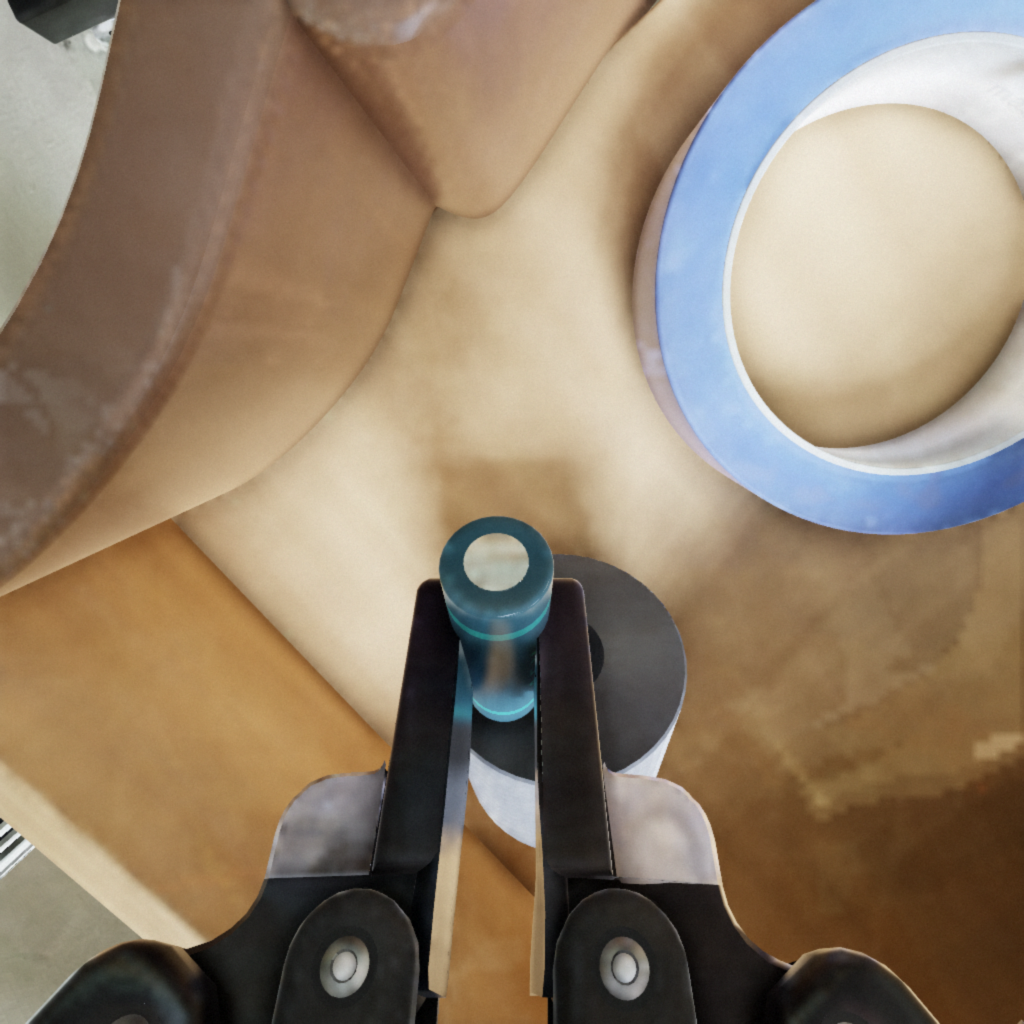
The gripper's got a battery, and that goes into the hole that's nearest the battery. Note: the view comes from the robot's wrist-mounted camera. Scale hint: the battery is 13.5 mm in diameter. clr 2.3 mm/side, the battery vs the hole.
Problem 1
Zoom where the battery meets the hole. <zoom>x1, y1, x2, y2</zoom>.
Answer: <zoom>270, 390, 710, 830</zoom>
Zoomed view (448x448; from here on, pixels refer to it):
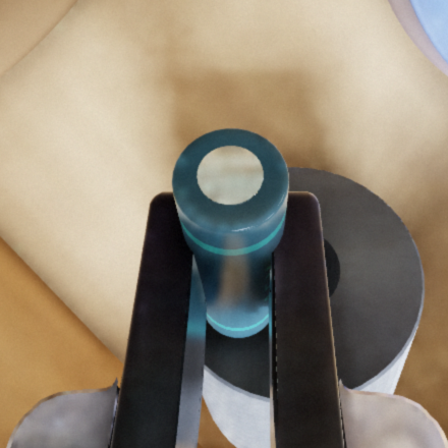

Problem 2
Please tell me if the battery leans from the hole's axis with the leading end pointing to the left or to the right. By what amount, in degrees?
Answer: left, 3°

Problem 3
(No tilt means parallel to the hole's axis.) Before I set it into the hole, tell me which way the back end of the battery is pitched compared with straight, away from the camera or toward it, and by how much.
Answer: Toward the camera by 8°

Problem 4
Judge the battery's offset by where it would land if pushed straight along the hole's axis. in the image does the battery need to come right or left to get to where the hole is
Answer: right

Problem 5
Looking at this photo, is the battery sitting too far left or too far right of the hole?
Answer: It's sitting too far left.

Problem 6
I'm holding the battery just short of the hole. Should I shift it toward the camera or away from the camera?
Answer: I should shift it away from the camera.

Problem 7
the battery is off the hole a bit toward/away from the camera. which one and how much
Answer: toward, 6.6 mm
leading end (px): (239, 302)
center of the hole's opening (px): (292, 268)
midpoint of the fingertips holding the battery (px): (236, 228)
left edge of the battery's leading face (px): (202, 305)
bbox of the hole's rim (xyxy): [246, 227, 340, 313]
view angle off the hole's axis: 27°
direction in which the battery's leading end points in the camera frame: [0.01, 0.54, 0.84]
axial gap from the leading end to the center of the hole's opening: 1.5 mm
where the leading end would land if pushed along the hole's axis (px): (239, 305)
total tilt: 9°
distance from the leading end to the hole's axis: 12.7 mm
